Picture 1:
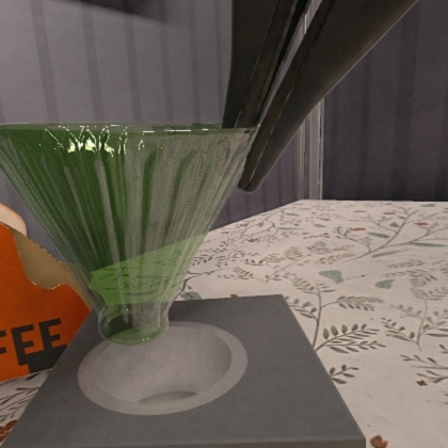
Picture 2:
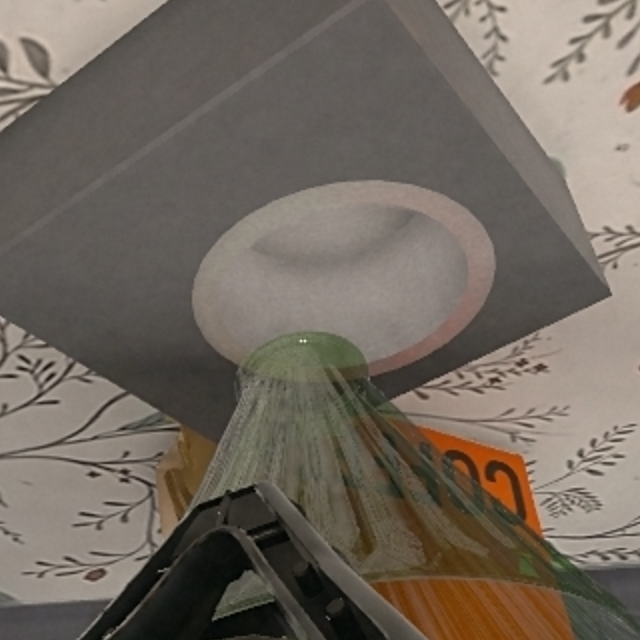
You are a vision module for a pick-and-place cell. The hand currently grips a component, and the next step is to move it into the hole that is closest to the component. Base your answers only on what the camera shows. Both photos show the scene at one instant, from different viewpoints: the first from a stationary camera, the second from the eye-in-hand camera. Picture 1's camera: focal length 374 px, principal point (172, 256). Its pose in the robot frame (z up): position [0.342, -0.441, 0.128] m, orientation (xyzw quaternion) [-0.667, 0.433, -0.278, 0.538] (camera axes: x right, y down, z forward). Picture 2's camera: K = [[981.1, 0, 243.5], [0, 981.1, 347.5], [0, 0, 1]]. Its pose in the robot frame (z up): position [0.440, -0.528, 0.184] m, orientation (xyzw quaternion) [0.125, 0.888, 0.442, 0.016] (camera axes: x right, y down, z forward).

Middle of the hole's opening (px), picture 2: (343, 293)
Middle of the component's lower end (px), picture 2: (301, 377)
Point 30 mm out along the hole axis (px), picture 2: (366, 415)
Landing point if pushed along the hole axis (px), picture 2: (299, 365)
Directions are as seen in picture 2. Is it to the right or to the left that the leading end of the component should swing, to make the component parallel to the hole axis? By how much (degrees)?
1° right
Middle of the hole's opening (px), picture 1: (162, 358)
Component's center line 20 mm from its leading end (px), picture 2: (313, 446)
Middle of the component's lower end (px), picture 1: (134, 326)
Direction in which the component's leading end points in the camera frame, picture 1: [0.00, 0.93, 0.36]
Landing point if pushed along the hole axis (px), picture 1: (134, 333)
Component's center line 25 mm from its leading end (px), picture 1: (131, 272)
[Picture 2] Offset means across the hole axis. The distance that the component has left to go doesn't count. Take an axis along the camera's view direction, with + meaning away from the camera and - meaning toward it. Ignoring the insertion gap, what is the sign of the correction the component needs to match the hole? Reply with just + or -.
-
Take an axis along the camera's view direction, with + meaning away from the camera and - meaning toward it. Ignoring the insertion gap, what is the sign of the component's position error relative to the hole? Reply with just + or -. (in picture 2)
+
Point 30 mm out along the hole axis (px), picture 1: (153, 282)
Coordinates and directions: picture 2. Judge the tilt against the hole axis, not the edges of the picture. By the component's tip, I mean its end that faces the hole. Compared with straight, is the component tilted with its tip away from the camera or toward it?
It's tilted with its tip away from the camera.
